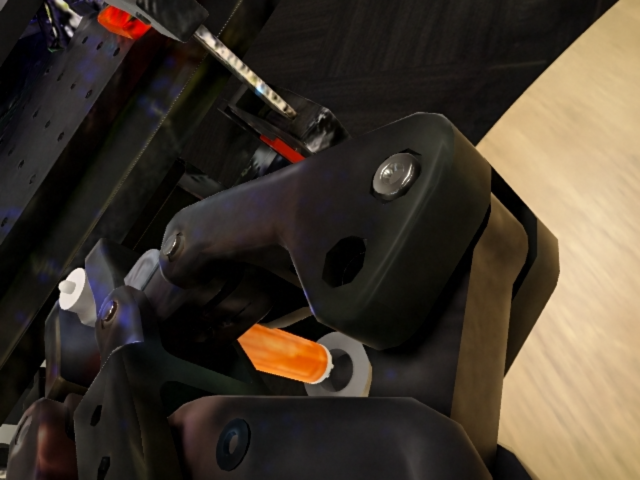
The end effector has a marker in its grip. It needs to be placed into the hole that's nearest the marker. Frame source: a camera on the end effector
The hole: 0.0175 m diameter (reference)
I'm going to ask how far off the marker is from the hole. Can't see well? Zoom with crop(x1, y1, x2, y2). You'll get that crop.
crop(220, 310, 370, 460)
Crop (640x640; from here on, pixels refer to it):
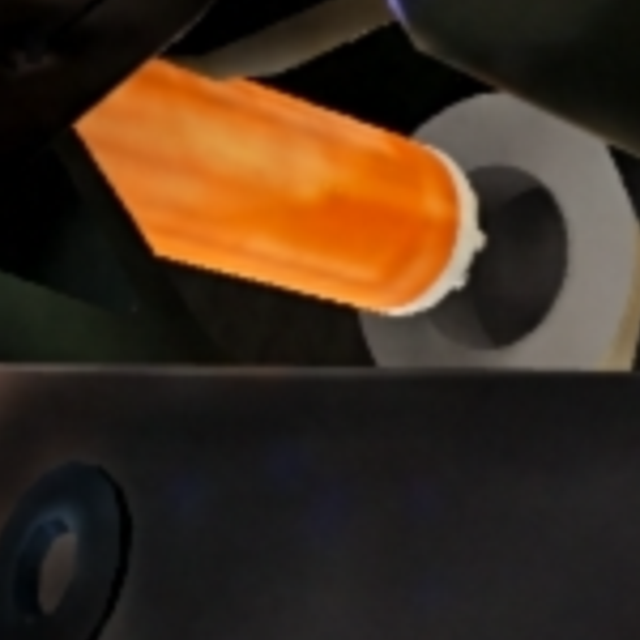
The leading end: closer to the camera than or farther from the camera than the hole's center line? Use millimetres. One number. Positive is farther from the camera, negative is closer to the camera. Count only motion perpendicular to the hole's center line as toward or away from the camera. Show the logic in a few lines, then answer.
Leading end at [436, 238], hole at [489, 255]
Gap along the axis ≈ 1.6 mm
Pushed straight in, it lands at [444, 240]
Its miss has a component of 47.1 px farther from the camera
Scale that way ≈ 8.62 px/mm
Offset = 47.1 / 8.62 = 5.5 mm
Answer: 5.5
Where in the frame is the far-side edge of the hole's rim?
[418, 233]
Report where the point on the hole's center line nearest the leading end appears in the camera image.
[480, 253]
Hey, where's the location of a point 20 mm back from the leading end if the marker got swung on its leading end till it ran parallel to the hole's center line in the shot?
[314, 199]
